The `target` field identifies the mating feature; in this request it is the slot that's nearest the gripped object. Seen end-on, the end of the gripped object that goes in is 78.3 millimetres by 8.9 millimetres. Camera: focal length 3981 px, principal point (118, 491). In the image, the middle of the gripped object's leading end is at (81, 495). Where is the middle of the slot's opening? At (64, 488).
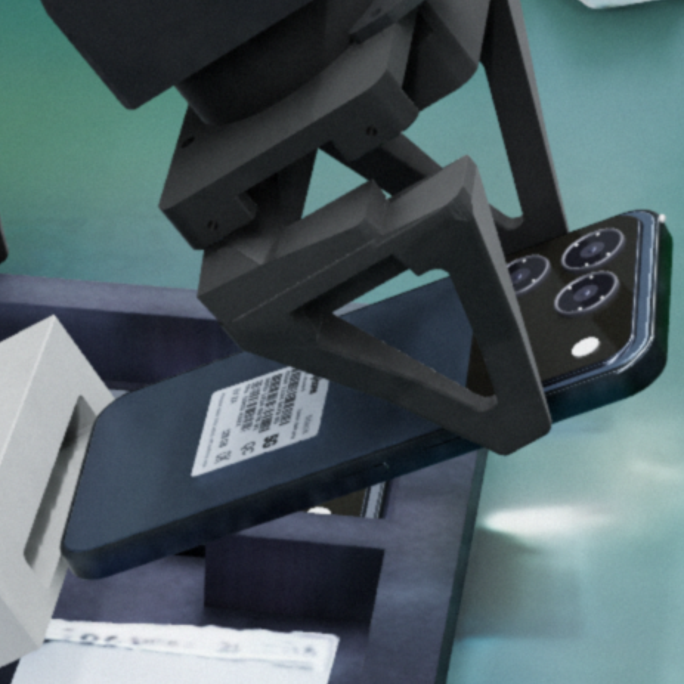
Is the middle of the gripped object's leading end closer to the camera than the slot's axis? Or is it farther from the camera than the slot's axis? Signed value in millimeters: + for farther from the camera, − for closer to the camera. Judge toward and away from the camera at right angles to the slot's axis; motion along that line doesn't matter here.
0.3

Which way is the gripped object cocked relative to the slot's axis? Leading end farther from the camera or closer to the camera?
Closer

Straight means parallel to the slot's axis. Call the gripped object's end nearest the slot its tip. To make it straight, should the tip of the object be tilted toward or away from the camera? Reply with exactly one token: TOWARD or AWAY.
AWAY

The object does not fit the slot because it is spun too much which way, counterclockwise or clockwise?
counterclockwise

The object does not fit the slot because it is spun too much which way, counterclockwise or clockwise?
counterclockwise

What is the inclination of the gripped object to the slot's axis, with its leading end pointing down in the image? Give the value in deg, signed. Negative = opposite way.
-5

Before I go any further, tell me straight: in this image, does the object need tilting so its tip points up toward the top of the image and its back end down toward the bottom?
No
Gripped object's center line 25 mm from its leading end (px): (167, 463)
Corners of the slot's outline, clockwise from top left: (79, 391), (104, 425), (47, 591), (21, 556)
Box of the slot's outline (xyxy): [21, 391, 104, 591]
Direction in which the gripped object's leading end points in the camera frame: [-0.88, 0.32, 0.35]
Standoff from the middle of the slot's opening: 3.2 mm
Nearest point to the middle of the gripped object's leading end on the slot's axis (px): (74, 483)
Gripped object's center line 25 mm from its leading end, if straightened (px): (161, 456)
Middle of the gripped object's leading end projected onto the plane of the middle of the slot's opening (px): (70, 500)
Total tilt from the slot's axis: 7°
